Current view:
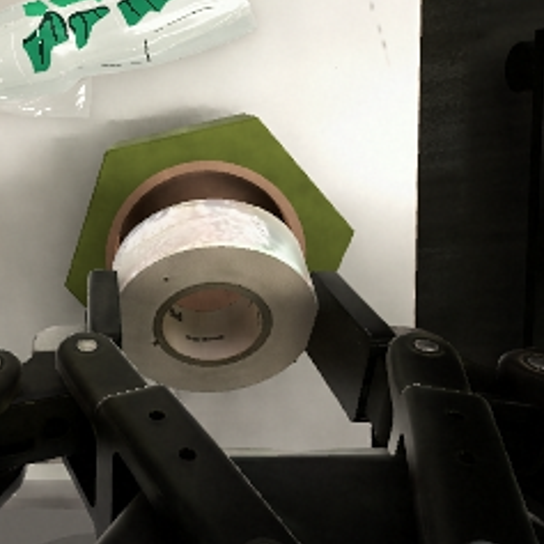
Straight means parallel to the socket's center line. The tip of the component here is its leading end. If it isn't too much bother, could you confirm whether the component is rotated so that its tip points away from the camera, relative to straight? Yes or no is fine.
No

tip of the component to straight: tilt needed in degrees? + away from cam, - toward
+23°
